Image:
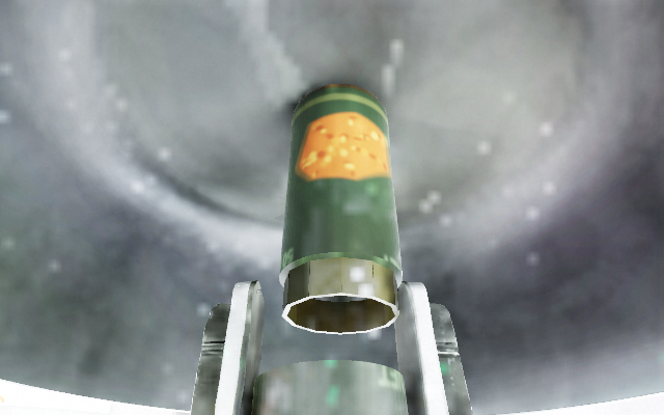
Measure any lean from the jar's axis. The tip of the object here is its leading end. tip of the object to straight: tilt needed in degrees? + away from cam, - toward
-4°

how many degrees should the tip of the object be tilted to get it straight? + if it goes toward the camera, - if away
+4°

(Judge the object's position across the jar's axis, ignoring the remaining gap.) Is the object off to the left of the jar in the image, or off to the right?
It's off to the left.

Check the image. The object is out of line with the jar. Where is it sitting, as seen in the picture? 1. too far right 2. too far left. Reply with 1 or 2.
2

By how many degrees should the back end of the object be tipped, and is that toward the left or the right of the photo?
2°, toward the left.

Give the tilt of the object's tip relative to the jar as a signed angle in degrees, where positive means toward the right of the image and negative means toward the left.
-2°

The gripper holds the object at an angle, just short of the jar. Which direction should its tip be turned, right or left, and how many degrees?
Right, 2 degrees

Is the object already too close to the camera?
Yes
